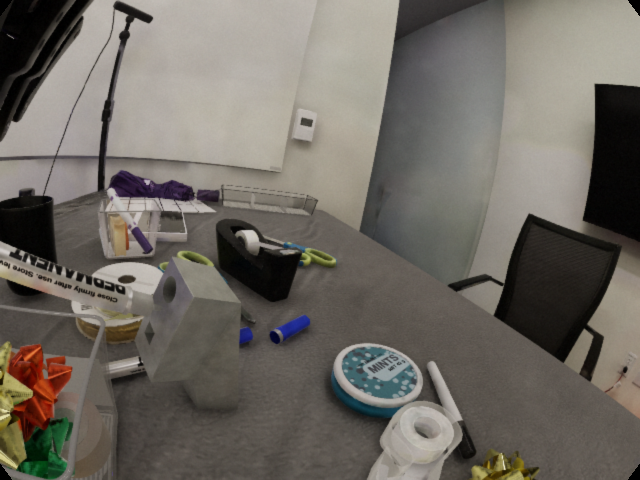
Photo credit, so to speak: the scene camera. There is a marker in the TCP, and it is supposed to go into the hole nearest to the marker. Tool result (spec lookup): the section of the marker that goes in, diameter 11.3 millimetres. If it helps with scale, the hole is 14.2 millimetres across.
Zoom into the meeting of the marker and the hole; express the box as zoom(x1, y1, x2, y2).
zoom(100, 240, 210, 350)
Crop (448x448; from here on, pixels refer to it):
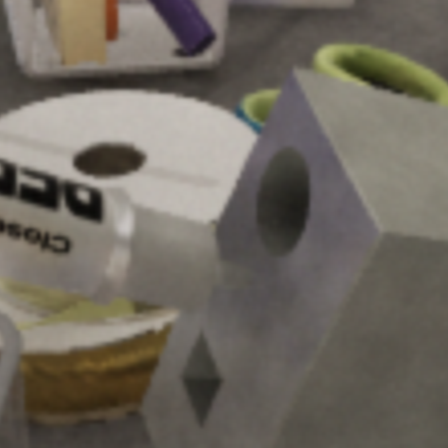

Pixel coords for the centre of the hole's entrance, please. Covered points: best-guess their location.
[282, 202]

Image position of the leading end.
[250, 279]

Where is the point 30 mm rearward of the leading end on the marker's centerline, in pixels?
[42, 228]

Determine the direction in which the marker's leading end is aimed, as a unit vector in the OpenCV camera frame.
[0.43, 0.33, 0.84]

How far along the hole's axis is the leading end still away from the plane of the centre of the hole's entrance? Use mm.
1.9 mm

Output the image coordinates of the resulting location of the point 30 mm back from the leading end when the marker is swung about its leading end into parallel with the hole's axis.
[35, 247]

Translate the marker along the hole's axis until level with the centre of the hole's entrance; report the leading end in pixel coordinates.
[263, 280]

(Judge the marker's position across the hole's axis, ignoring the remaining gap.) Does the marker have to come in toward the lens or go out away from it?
in

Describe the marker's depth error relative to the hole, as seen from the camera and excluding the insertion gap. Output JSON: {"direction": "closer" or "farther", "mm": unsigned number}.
{"direction": "farther", "mm": 3.2}

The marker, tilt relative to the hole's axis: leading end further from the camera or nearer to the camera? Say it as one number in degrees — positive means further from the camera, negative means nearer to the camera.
2.8

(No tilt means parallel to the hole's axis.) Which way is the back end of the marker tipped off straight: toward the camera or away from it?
The back end is tipped toward the camera.

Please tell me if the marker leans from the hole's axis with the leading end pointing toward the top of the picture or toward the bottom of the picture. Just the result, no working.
down

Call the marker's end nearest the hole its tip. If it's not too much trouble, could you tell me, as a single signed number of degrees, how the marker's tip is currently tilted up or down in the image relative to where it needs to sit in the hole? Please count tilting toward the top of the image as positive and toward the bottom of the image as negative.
-4.3°

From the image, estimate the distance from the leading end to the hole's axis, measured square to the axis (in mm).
10.9 mm
